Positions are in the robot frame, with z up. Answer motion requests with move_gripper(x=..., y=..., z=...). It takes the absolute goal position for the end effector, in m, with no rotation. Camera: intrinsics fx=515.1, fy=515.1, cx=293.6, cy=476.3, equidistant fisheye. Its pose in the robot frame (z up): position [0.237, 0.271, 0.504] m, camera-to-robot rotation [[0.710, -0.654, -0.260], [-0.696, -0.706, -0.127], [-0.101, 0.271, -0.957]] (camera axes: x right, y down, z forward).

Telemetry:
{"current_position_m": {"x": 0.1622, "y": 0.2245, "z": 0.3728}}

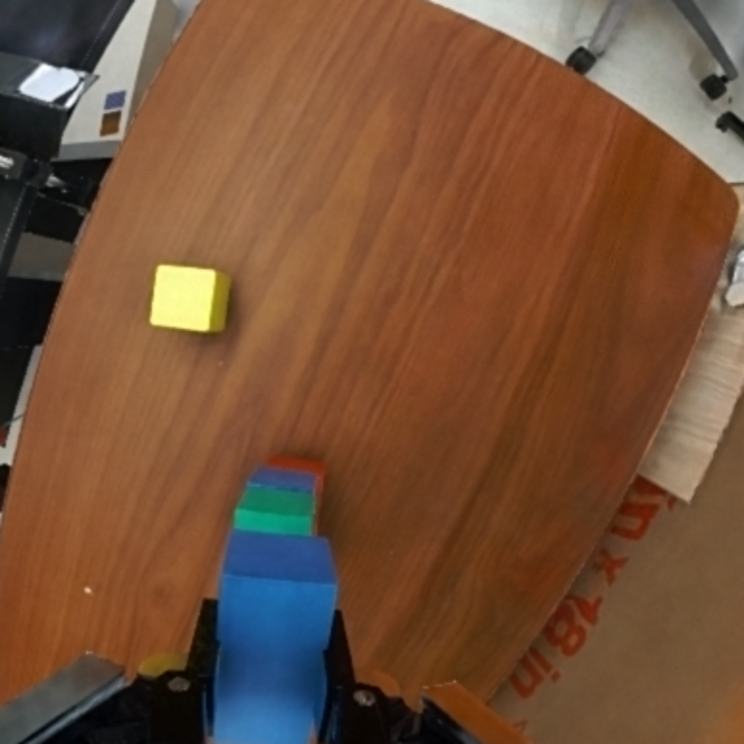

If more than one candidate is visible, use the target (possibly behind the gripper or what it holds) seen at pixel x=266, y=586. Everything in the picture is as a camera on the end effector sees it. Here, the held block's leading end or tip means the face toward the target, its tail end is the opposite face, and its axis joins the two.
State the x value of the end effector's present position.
0.1622
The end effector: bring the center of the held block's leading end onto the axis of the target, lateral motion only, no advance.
move_gripper(x=0.1538, y=0.2242, z=0.3728)
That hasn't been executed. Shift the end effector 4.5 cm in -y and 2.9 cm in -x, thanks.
move_gripper(x=0.1332, y=0.1795, z=0.3728)
